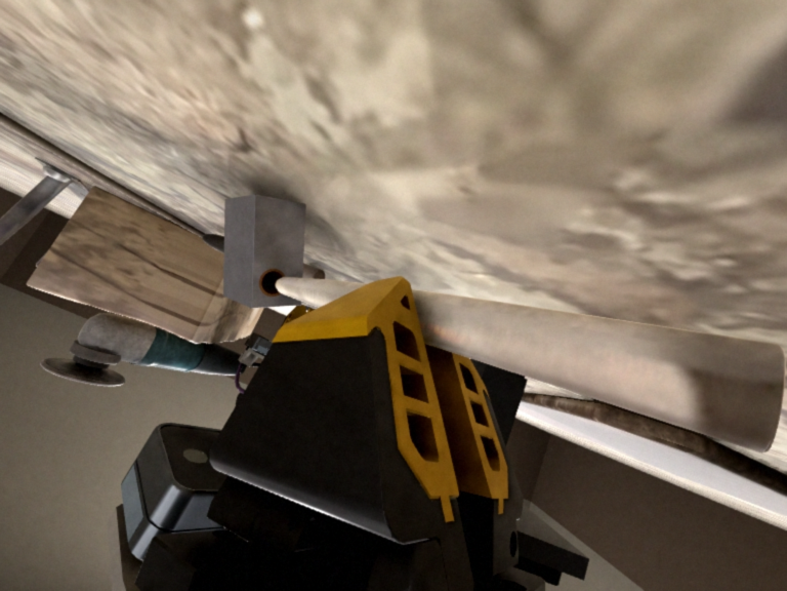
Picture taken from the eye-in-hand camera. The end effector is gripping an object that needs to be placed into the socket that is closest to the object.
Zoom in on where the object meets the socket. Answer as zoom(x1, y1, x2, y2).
zoom(220, 250, 330, 360)
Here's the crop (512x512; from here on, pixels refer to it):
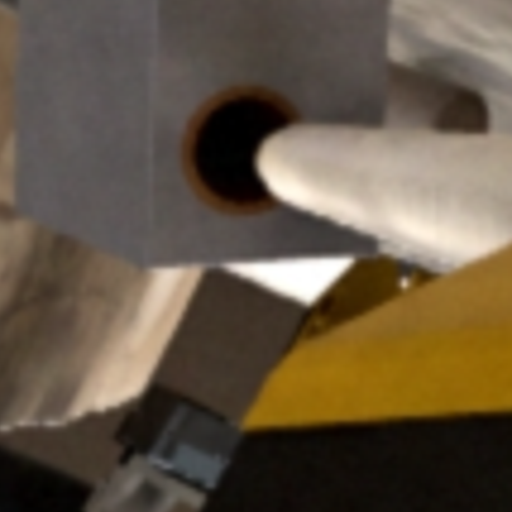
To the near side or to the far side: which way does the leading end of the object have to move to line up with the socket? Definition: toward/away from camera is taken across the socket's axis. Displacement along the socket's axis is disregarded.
near side
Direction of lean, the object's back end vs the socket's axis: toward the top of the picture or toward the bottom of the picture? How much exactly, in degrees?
up, 1 degree
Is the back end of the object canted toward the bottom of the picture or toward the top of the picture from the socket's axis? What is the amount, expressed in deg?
up, 1 degree
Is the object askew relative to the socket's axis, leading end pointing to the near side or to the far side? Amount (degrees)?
near side, 1 degree
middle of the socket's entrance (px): (246, 150)
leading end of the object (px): (280, 158)
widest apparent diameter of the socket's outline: 108 px
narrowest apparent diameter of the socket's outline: 102 px
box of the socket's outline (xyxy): [193, 97, 298, 204]
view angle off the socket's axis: 26 degrees
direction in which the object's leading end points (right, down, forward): [-0.72, -0.13, 0.68]
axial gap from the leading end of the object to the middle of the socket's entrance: 0 mm
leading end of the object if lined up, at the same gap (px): (247, 151)
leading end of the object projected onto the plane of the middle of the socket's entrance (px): (280, 158)
